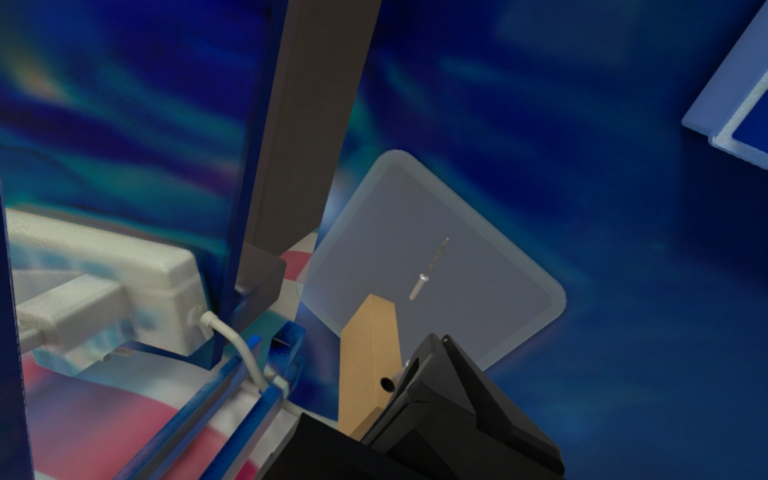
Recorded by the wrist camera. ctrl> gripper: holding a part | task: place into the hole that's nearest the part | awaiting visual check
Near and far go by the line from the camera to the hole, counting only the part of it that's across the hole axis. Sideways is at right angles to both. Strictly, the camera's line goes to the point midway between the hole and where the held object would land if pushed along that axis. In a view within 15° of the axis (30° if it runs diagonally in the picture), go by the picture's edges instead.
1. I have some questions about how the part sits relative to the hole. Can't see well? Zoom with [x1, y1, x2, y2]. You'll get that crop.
[340, 330, 440, 430]
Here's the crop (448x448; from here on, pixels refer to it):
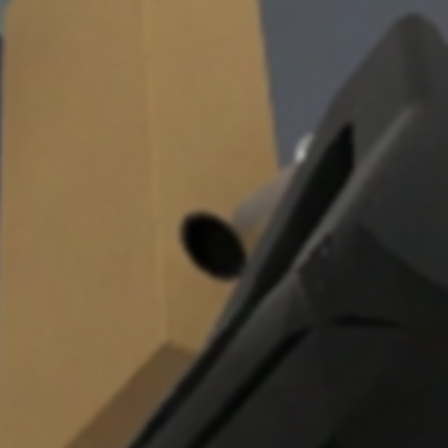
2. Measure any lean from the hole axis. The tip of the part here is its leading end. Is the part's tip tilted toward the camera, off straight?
No.
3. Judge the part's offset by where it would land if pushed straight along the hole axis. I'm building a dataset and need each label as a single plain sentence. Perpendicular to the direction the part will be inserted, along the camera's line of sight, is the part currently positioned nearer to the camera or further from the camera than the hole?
It is positioned further from the camera.
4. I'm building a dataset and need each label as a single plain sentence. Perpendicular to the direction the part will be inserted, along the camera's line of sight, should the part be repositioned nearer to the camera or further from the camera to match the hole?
It should be repositioned nearer to the camera.
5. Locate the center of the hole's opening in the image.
(213, 245)
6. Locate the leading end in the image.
(239, 223)
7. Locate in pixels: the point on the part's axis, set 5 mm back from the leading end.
(261, 206)
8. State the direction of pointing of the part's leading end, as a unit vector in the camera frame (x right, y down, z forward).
[-0.49, 0.59, 0.65]
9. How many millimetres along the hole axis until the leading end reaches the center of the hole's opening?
2 mm
